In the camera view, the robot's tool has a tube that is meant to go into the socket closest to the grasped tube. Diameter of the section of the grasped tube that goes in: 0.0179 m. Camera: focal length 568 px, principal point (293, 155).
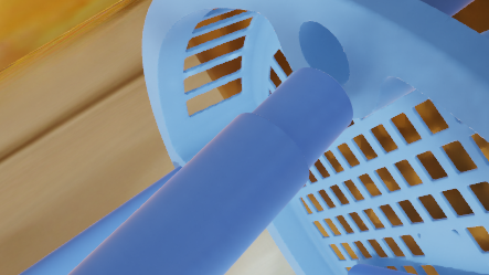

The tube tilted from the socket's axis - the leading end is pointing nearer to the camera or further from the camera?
further

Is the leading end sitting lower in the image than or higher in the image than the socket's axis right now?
lower

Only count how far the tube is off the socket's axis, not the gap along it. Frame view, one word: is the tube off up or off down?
down

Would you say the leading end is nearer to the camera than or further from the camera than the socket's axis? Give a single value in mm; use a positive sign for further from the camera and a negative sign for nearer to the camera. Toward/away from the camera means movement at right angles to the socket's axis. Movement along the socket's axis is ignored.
-8
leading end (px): (324, 96)
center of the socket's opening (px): (323, 54)
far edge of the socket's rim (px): (309, 65)
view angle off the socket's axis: 59°
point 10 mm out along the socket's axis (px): (294, 74)
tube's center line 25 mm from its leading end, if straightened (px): (242, 153)
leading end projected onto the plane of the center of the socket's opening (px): (356, 73)
